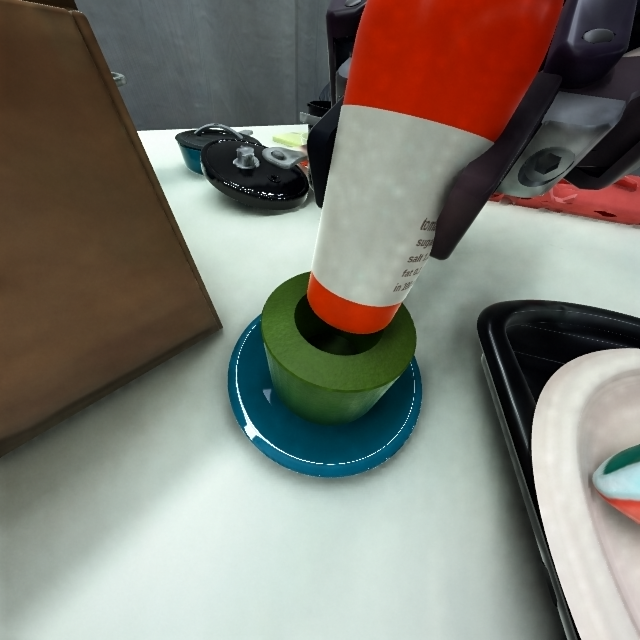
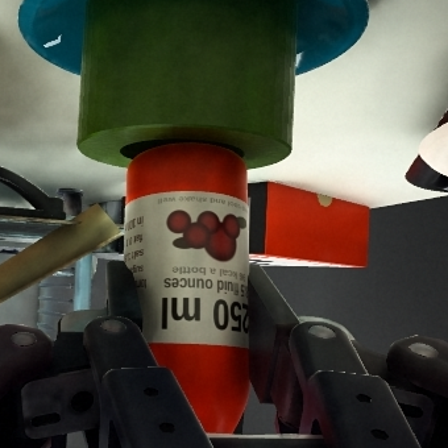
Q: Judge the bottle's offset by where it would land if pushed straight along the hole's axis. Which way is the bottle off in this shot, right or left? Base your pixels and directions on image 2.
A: It's off to the right.
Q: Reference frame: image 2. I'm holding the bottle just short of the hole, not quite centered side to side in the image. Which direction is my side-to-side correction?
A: Leftward.
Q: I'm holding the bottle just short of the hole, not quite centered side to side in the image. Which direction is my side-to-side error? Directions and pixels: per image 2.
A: Rightward.
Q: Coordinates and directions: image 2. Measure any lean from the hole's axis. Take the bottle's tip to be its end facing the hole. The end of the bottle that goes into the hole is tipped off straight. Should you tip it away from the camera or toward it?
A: toward
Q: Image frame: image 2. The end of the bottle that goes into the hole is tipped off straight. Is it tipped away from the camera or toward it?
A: away
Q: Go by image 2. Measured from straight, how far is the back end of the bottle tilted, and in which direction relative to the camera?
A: 9.6°, toward the camera
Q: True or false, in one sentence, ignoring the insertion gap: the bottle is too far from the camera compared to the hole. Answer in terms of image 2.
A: False, it is not too far from the camera.
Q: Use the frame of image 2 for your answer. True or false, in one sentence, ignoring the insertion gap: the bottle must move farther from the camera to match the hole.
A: True, it must move farther from the camera.
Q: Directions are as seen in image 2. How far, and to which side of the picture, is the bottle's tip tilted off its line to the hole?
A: 2.3° to the left
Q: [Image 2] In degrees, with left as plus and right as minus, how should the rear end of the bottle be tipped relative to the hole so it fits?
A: +2.3°
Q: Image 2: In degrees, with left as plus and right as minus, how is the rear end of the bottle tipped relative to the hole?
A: -2.3°
